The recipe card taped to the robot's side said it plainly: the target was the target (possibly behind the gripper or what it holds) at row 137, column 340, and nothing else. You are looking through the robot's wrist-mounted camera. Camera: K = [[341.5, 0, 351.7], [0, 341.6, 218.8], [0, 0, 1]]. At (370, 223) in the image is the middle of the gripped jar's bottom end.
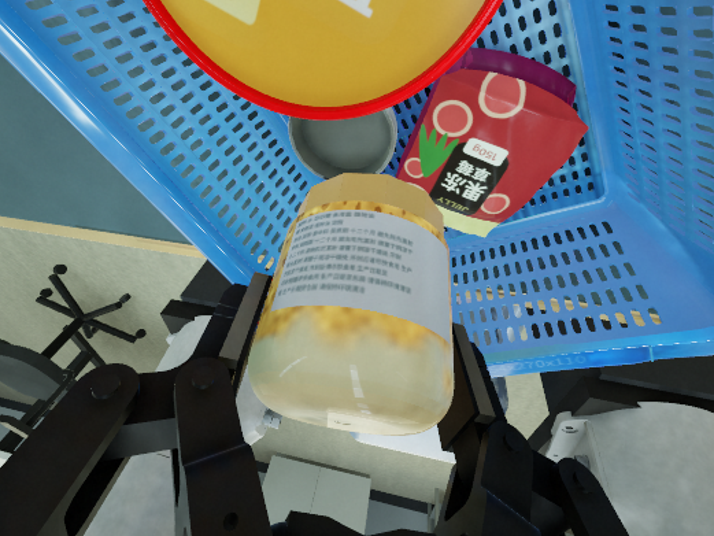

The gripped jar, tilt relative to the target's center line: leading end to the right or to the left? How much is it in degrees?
left, 7 degrees
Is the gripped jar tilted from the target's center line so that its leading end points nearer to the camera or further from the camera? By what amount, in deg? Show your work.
If it were straight, the gripped jar would be seen about 39° from end-on
It's seen about 53° from end-on
Its back end leans 53 - 39 = 14° further from the camera, so its leading end points nearer to the camera
Answer: nearer, 14 degrees
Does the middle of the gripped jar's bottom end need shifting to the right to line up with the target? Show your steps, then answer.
Leading end at (370, 223), target at (340, 137)
Gap along the axis ≈ 79.7 mm
Pushed straight in, it lands at (390, 144)
Its miss has a component of 48.5 px to the right
Scale that way ≈ 1.59 px/mm
Offset = 48.5 / 1.59 = 30.5 mm
Answer: no
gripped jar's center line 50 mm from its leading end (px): (354, 335)
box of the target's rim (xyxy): [292, 85, 391, 181]
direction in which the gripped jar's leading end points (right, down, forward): [0.14, -0.79, 0.60]
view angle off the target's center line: 28 degrees
